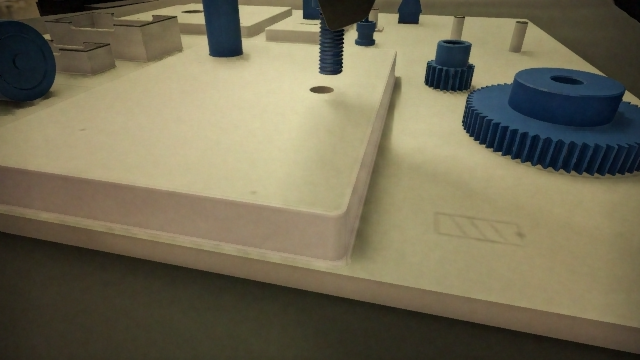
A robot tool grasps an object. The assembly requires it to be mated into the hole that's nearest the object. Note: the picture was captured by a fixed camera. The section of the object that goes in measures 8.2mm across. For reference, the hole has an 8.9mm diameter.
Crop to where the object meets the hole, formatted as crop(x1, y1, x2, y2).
crop(260, 0, 390, 130)
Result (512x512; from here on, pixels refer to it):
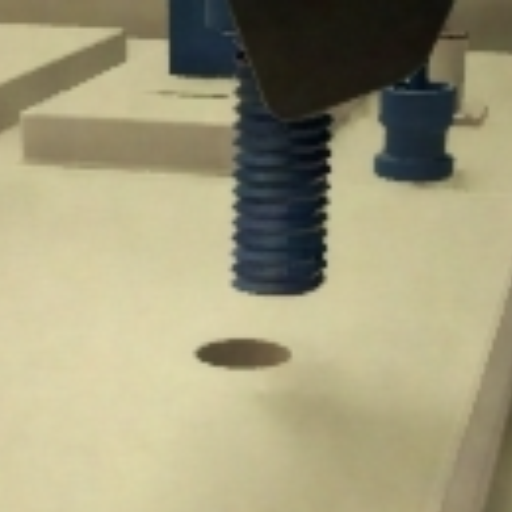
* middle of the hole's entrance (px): (243, 352)
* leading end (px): (277, 284)
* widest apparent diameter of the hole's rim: 96 px
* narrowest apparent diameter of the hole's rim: 30 px
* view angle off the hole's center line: 72.1°
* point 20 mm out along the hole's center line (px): (245, 128)
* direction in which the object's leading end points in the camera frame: [-0.02, 0.86, 0.50]
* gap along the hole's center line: 9 mm
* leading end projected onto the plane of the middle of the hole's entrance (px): (275, 382)

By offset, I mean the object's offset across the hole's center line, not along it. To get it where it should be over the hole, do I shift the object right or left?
left

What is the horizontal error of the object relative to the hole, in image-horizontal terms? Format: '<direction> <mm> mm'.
right 3 mm

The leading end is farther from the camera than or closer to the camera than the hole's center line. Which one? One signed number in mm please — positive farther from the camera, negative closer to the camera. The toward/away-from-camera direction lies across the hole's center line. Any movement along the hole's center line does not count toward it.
-8
